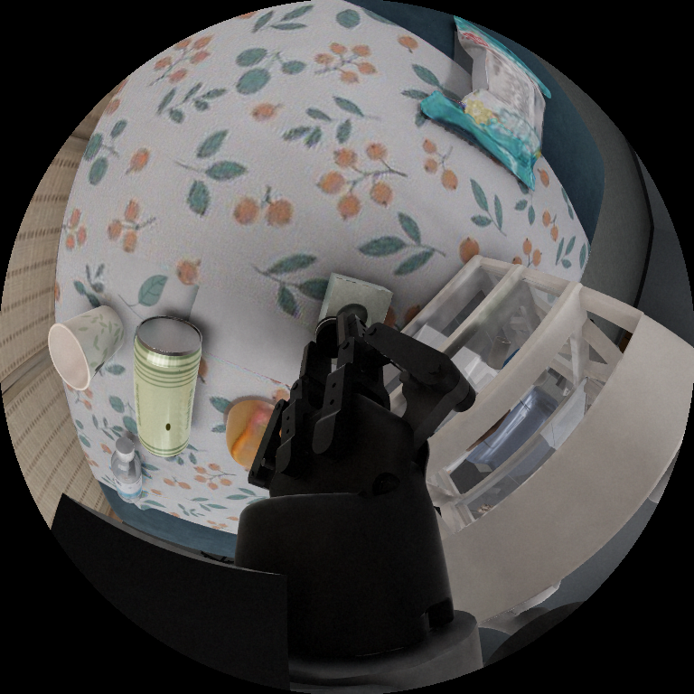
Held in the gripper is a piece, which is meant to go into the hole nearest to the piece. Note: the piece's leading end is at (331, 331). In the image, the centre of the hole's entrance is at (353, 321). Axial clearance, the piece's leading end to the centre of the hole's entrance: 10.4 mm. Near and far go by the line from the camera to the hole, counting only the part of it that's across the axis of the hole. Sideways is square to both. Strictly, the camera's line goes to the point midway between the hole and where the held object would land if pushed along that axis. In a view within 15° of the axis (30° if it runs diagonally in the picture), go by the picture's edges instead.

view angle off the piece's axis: 23 degrees
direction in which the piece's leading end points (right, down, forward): [-0.19, -0.42, 0.89]
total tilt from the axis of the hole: 1 degree
